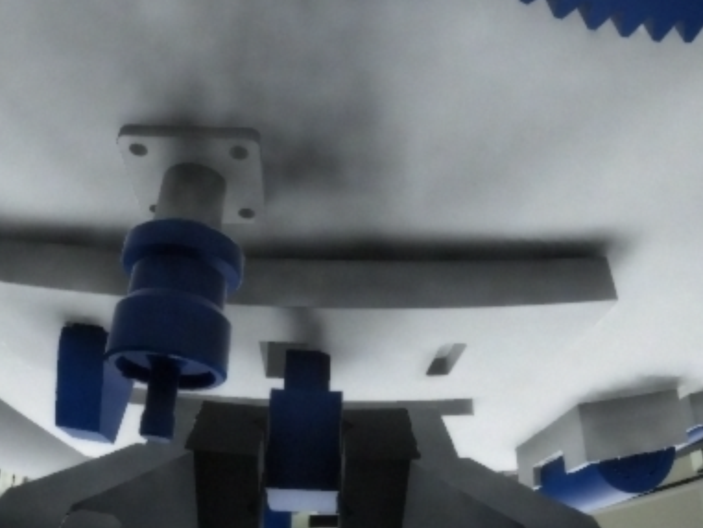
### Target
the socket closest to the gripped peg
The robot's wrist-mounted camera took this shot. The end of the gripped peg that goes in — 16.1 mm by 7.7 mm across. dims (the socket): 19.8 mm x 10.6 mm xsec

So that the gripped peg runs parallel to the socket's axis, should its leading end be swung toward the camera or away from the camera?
toward
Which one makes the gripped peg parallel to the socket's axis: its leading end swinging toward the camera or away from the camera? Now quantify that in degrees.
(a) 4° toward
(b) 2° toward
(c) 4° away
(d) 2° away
a
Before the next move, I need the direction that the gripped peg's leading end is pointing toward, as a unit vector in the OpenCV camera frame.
[0.03, -0.67, 0.74]
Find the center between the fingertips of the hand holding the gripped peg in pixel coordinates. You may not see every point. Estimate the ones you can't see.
(304, 440)
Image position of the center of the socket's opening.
(291, 362)
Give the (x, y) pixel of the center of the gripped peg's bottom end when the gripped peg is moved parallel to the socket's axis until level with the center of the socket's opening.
(308, 363)
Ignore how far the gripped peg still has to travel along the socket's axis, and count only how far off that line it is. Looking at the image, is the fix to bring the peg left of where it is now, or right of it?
The fix is to bring it left.
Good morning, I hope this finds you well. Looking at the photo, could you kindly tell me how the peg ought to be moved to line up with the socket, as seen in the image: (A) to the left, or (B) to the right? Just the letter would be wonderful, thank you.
A
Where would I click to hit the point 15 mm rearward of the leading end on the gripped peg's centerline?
(305, 445)
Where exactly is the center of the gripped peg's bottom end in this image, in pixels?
(308, 368)
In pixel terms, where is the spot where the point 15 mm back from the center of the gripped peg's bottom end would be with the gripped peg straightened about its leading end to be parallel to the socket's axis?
(306, 446)
